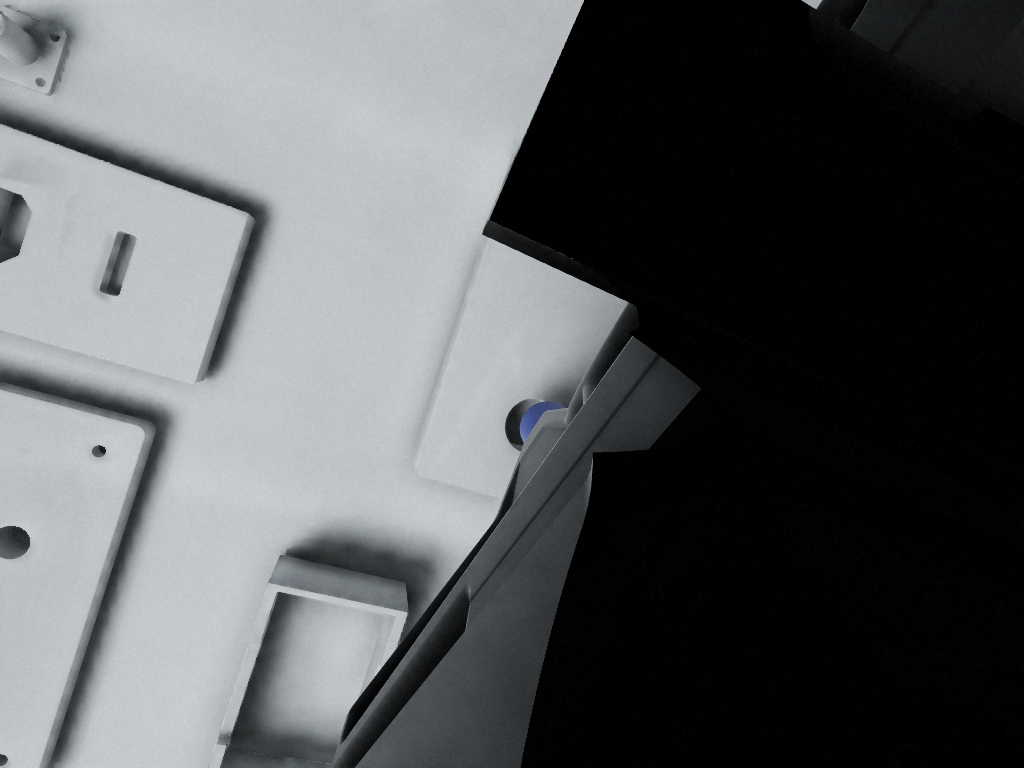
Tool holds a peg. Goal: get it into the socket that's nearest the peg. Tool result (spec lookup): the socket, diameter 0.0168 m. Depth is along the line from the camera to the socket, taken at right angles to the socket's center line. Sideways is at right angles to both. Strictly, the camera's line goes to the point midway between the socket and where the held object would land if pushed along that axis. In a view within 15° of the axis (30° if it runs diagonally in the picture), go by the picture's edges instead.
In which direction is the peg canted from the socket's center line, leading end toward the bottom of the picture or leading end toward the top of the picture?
Up

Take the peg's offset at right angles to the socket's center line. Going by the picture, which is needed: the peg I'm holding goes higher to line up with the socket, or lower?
lower

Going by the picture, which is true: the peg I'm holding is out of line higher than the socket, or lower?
higher

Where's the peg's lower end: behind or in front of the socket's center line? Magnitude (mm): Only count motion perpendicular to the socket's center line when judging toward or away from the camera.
Behind, 0.5 mm
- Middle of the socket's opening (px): (532, 426)
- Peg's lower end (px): (546, 427)
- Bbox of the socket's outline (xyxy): [505, 398, 558, 453]
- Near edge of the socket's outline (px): (509, 412)
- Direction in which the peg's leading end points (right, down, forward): [-0.11, -0.18, 0.98]
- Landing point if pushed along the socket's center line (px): (536, 421)
